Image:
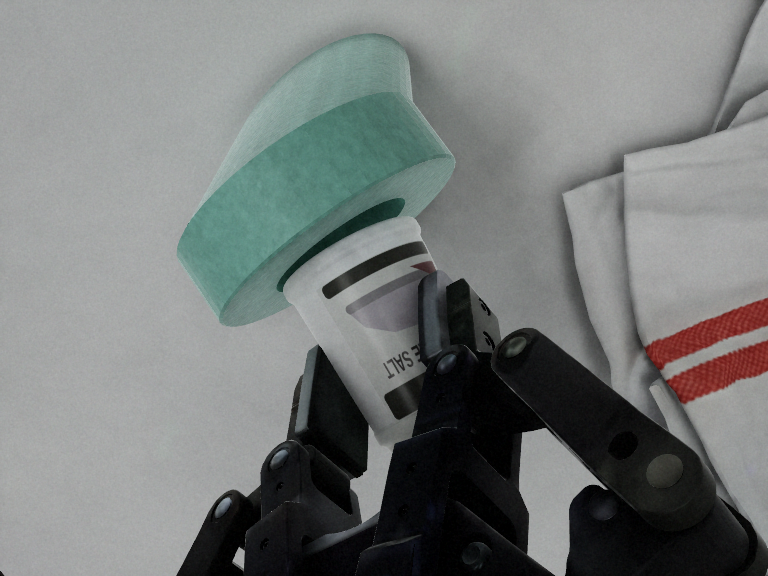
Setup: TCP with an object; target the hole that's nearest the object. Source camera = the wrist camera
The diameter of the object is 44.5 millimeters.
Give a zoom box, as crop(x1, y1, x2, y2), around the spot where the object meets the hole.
crop(220, 180, 530, 490)
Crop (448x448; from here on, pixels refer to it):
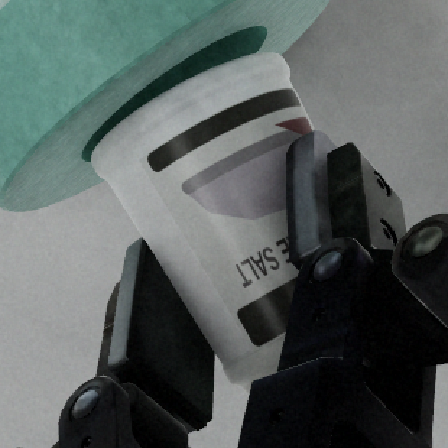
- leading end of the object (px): (186, 107)
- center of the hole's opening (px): (176, 95)
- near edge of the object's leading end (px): (171, 86)
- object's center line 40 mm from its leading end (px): (282, 282)
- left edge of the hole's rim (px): (83, 161)
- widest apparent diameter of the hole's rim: 226 px
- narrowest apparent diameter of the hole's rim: 46 px
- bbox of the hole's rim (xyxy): [82, 25, 267, 162]
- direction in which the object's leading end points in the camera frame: [-0.48, -0.87, 0.14]
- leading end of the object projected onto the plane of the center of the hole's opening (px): (179, 97)
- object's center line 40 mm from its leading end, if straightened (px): (301, 269)

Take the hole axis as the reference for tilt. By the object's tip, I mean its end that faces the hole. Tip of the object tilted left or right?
Right

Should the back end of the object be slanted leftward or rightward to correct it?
It should be slanted rightward.

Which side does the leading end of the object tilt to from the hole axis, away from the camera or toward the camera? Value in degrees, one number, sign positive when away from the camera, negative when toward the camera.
1

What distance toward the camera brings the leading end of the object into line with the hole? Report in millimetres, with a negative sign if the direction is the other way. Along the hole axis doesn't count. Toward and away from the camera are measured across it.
3.2

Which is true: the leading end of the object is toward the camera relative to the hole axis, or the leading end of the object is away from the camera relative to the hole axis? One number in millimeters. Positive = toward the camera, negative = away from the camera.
-3.2

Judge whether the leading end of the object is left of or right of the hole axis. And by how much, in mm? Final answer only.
right, 0.3 mm
